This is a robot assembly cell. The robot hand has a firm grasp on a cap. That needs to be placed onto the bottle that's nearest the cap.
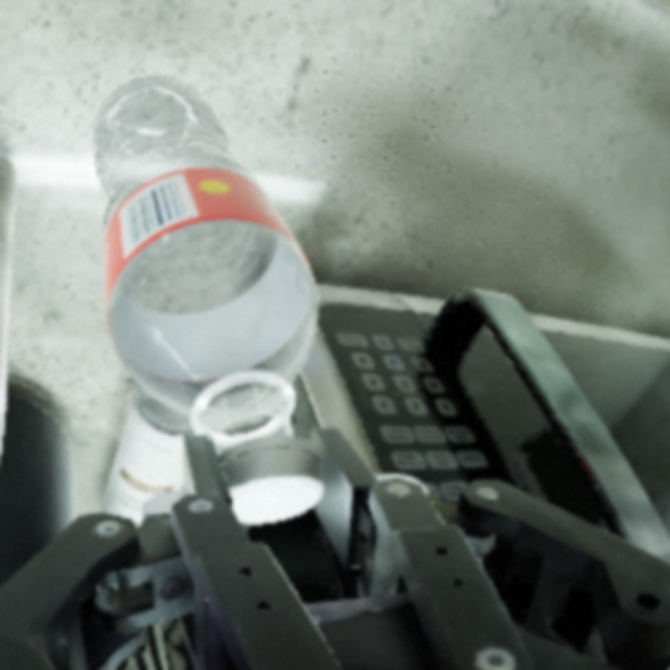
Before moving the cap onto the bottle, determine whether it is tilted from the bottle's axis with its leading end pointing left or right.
right

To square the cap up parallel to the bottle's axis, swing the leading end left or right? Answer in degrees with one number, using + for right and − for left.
-6

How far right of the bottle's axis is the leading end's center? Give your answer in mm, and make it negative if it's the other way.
1

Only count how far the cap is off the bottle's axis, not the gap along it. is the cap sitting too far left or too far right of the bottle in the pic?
too far right

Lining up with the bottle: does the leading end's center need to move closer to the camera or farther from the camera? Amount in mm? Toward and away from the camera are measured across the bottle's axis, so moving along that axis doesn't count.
closer, 5 mm

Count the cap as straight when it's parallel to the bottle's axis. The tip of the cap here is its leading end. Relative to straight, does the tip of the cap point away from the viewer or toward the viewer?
toward

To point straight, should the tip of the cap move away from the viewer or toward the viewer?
away
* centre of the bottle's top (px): (252, 440)
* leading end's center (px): (264, 462)
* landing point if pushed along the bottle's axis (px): (259, 448)
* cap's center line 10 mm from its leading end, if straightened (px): (273, 494)
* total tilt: 8°
